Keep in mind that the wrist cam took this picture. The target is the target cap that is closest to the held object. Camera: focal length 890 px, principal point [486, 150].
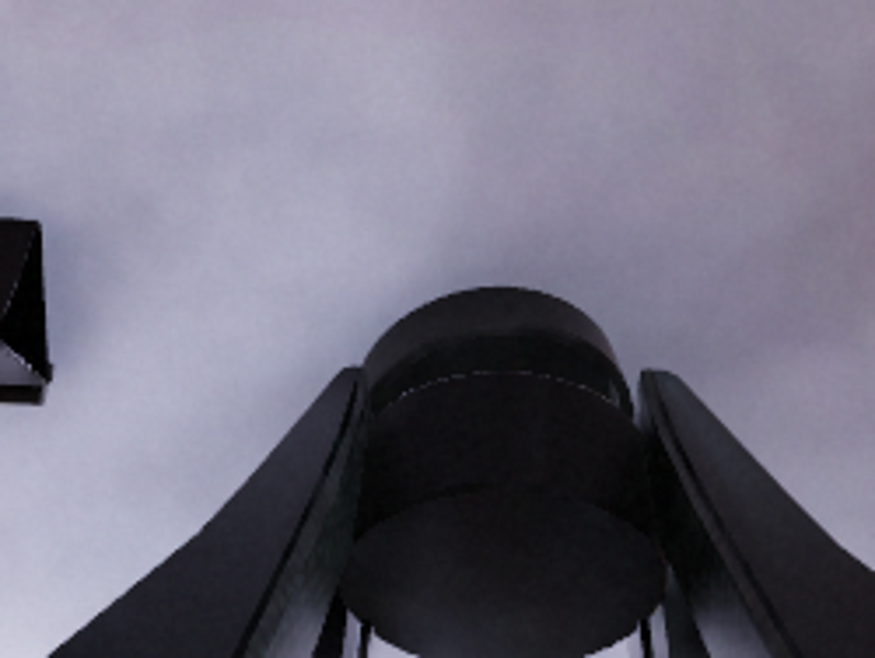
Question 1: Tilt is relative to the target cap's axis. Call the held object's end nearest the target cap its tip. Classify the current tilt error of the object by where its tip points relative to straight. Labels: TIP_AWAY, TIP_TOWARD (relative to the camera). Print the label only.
TIP_TOWARD

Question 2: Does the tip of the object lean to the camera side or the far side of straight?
It leans to the camera side, by 8°.

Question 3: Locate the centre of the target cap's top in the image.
[496, 442]

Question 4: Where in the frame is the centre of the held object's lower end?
[501, 470]

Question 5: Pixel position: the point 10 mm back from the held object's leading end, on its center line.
[502, 559]

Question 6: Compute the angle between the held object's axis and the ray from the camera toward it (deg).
54

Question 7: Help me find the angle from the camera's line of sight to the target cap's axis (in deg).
44

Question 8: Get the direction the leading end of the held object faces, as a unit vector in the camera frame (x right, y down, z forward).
[0.00, -0.56, 0.83]

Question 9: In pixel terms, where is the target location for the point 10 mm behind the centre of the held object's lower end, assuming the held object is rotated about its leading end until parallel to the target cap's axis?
[515, 548]

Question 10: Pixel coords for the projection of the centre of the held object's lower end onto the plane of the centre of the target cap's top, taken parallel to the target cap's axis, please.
[496, 444]
